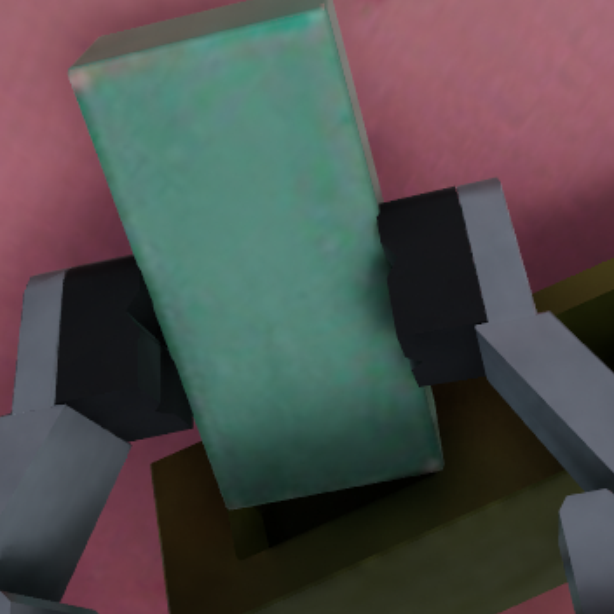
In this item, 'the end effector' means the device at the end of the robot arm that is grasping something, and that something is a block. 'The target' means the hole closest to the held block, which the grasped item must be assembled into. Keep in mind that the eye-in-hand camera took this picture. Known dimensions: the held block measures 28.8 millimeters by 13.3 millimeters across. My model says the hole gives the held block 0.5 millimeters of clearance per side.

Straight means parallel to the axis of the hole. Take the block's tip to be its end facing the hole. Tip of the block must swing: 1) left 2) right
2

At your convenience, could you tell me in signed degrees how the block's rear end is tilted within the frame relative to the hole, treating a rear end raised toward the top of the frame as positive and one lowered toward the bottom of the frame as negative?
+23°

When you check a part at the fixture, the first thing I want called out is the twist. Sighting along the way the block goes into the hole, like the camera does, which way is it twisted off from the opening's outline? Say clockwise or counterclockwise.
clockwise

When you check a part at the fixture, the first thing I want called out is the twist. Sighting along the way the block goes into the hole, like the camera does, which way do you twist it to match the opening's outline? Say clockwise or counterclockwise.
counterclockwise

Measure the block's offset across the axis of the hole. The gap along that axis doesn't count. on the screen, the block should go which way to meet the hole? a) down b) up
b

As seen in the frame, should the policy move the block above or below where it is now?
Above

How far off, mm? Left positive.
-3.4 mm

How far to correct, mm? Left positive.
3.4 mm
